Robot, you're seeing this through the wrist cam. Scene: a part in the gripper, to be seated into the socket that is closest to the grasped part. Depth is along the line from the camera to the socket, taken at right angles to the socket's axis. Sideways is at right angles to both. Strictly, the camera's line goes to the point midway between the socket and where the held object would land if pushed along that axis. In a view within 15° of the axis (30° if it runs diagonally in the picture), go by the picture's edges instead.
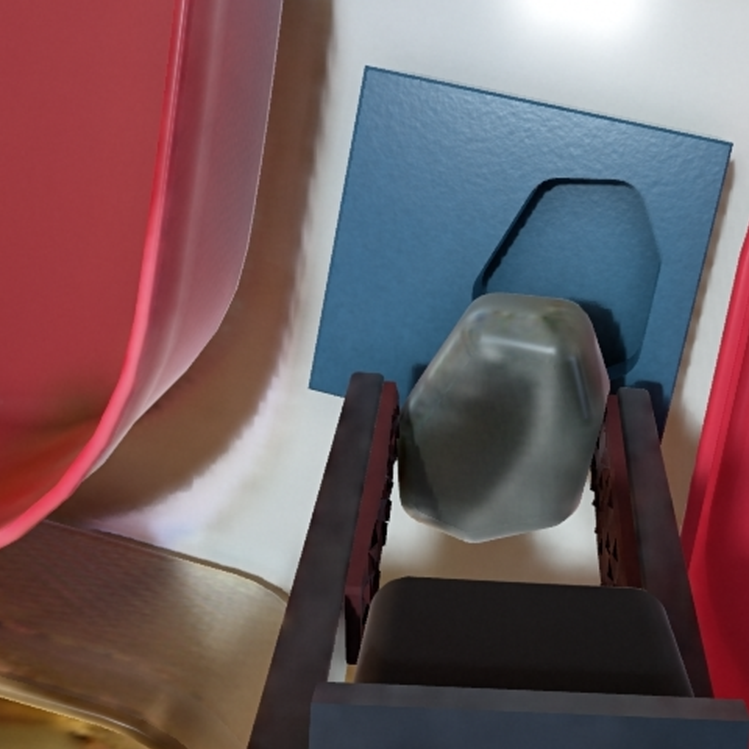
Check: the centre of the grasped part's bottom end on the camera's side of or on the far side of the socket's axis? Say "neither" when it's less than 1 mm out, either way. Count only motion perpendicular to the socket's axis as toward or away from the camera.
Far side
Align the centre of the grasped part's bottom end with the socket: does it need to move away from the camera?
No
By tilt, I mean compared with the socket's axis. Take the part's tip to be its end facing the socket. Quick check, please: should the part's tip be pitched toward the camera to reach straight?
No
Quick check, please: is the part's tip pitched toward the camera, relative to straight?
Yes
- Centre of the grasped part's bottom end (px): (510, 391)
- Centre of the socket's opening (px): (562, 289)
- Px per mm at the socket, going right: 5.2
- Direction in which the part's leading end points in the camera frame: [0.20, -0.33, 0.92]
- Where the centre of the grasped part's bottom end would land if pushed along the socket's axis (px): (523, 366)
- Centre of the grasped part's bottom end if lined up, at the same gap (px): (553, 307)
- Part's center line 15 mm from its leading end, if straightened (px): (496, 419)
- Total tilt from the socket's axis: 13°
